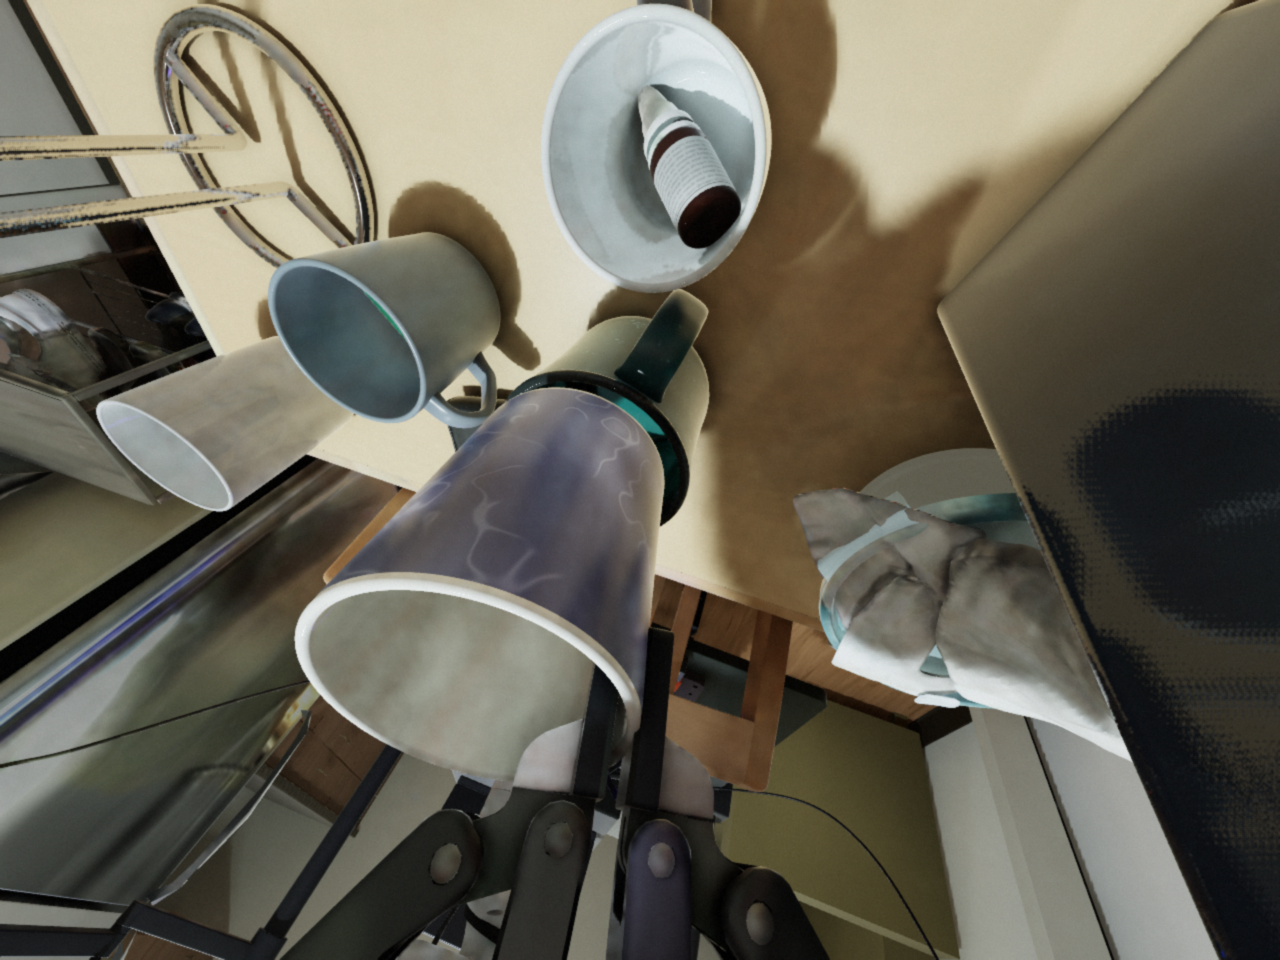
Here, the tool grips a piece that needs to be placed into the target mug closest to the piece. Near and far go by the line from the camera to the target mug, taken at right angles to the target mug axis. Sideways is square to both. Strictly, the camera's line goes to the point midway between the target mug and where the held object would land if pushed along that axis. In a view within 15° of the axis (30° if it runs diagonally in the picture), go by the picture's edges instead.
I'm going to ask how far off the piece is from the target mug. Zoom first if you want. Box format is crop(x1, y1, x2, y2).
crop(280, 120, 1000, 840)
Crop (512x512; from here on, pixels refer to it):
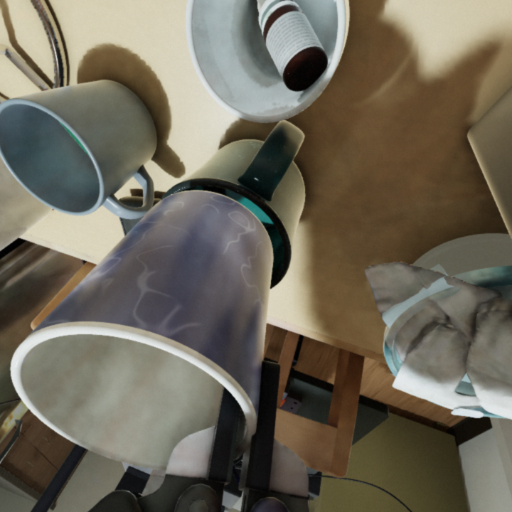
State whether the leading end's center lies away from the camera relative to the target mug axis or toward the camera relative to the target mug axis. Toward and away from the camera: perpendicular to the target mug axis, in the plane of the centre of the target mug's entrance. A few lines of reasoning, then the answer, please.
Leading end at x=206, y=253, target mug at x=220, y=246
Gap along the axis ≈ 41.3 mm
Pushed straight in, it lands at x=231, y=214
Its miss has a component of 32.4 px toward the camera
Scale that way ≈ 1.09 px/mm
Offset = 32.4 / 1.09 = 29.7 mm
Final answer: toward
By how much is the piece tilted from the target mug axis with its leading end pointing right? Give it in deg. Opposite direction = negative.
-5
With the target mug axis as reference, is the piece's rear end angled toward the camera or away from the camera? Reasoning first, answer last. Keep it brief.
If it were straight, the piece would be seen about 46° from end-on
It's seen about 37° from end-on
Its rear end leans 46 - 37 = 9° toward the camera, so its leading end points away from the camera
Final answer: toward
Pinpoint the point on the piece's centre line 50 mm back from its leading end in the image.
x=177, y=316
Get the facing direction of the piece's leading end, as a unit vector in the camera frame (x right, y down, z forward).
[0.12, -0.55, 0.82]
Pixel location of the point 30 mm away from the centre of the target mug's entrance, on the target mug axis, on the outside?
x=203, y=273
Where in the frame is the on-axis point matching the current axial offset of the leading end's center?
x=196, y=285
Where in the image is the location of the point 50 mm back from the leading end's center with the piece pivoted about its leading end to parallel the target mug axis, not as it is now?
x=162, y=321
